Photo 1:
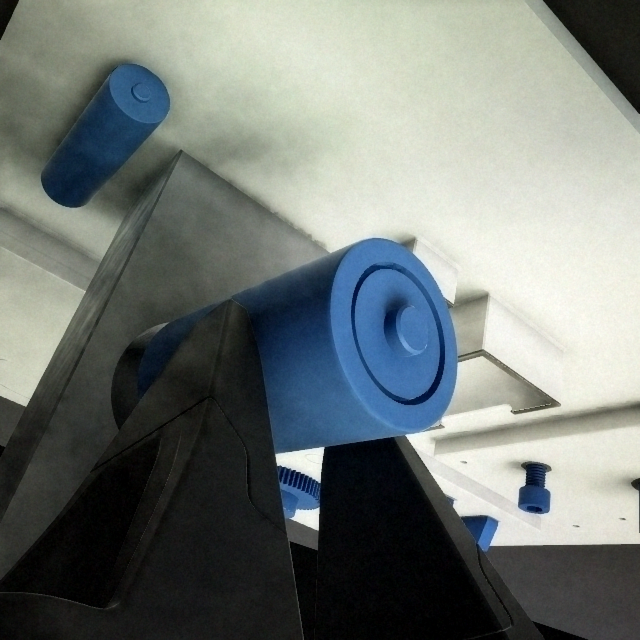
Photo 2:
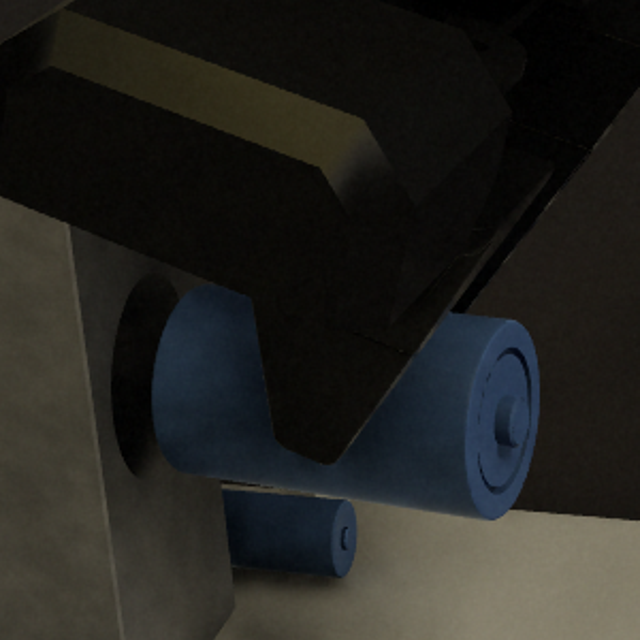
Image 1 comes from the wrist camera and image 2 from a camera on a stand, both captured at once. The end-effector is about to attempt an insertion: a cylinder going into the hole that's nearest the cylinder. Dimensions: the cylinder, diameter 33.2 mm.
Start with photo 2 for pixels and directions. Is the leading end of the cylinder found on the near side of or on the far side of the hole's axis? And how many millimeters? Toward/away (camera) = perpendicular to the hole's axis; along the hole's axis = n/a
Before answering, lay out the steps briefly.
Photo 2: leading end at (192, 378), hole at (151, 376)
Photo 1: leading end at (201, 389), hole at (187, 396)
Let g be the gap along the axis, d the offset away from photo 2's camera, and s the offset downward in photo 2
s ≈ -0.1 mm
In photo 2 it looks 7.2 mm out along the axis: 0.93 g + 0.37 d = 7.2
In photo 1 it looks -0.4 mm across the axis (down is positive): -0.95 d - 0.3 s = -0.4
Solving: g = 7.6 mm, d = 0.5 mm
Answer: 0.5 mm to the far side

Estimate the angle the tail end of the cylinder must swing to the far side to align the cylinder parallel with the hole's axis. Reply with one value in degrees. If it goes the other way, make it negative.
6

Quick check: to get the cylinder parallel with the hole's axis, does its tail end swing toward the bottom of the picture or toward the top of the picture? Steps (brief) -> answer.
Leading end at (192, 378)
50 mm back along its center line: (459, 414)
If it were straight, that would be at (470, 393)
The difference has a component of 22.1 px toward the bottom of the picture
At about 5.99 px/mm, that's 22.1 / 5.99 = 3.7 mm
Its tail end leans asin(3.7 / 50) = 4° that way, so its leading end points toward the top of the picture
Answer: Up
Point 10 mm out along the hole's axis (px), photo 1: (208, 388)
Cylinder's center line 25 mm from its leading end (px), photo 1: (273, 368)
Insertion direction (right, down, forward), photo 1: [-0.60, 0.28, 0.75]
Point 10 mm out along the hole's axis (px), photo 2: (204, 379)
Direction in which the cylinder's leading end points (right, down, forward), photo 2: [-0.84, -0.08, 0.53]
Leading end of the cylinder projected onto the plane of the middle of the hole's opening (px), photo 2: (152, 375)
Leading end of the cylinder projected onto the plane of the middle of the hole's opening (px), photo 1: (186, 395)

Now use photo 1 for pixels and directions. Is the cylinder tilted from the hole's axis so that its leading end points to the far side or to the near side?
Near side

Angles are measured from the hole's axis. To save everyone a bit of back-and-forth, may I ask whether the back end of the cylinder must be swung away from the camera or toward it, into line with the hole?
Toward
